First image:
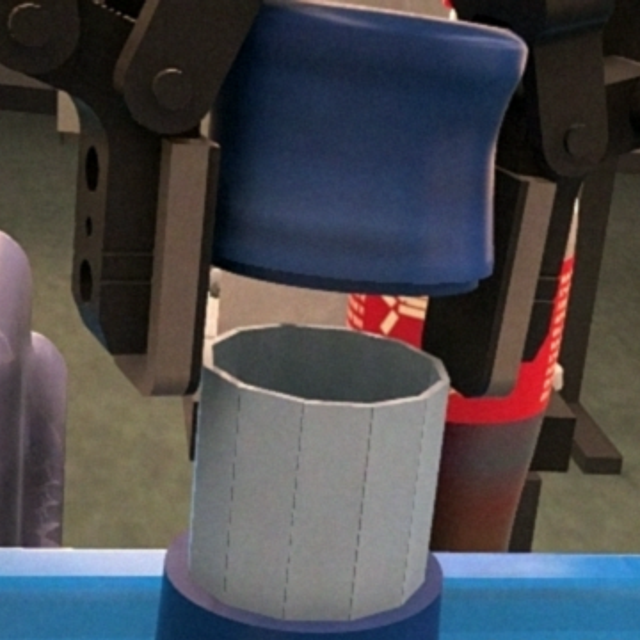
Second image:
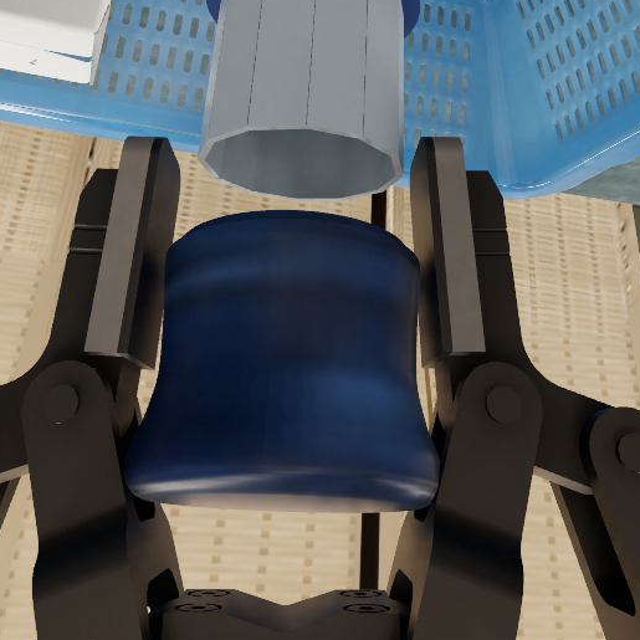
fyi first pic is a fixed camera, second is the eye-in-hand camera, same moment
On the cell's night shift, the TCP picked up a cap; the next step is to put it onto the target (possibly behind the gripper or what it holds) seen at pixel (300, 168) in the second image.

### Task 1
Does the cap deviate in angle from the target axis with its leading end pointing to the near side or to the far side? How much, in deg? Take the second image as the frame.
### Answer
6° to the far side
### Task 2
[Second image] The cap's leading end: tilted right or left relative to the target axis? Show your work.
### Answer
Leading end at (293, 256)
30 mm back along its center line: (285, 440)
If it were straight, that would be at (279, 441)
The difference has a component of 5.3 px right
At about 6.27 px/mm, that's 5.3 / 6.27 = 0.8 mm
Its rear end leans asin(0.8 / 30) = 2° that way, so its leading end points left
So: left
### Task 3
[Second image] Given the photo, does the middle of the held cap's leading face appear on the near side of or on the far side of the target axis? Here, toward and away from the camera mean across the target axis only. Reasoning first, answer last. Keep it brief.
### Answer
The second image: leading end at (293, 256), target at (300, 168)
The first image: leading end at (343, 269), target at (327, 361)
Let g be the gap along the axis, d the offset away from the second image's camera, and s the offset to the right in the second image
s ≈ 0.0 mm
In the second image it looks 15.9 mm out along the axis: 0.93 g + 0.36 d = 15.9
In the first image it looks 14.3 mm out along the axis: 0.95 g - 0.3 d + 0.13 s = 14.3
Solving: g = 16.0 mm, d = 2.9 mm
So: far side
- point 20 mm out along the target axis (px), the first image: (339, 239)
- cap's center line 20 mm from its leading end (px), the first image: (354, 137)
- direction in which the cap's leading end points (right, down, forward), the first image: [-0.13, 0.96, 0.24]
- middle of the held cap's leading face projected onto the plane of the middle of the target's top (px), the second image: (300, 173)
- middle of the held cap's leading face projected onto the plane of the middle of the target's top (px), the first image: (333, 367)
